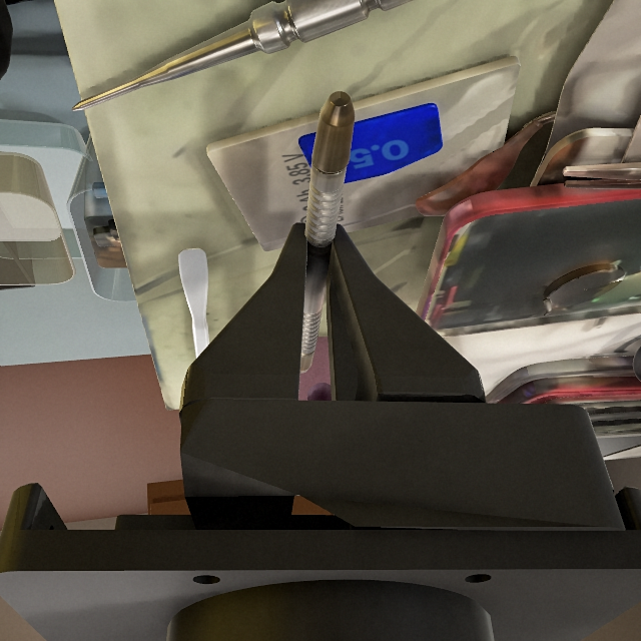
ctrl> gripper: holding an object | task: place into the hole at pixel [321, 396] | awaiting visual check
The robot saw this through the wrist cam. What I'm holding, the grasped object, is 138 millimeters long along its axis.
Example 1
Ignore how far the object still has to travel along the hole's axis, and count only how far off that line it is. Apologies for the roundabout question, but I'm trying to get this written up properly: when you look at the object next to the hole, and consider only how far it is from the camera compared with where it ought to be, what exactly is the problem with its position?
It's too far from the camera
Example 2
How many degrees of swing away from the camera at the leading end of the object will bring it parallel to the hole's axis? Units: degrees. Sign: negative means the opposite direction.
0
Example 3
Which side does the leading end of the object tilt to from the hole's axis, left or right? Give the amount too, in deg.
Left, 1°
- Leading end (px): (301,366)
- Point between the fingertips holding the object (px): (316,239)
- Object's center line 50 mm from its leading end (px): (310,307)
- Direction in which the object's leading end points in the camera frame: [-0.08, 0.44, 0.90]
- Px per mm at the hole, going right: 2.5
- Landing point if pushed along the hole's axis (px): (299,383)
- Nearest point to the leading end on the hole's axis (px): (325,379)
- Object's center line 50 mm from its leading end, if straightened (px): (308,306)
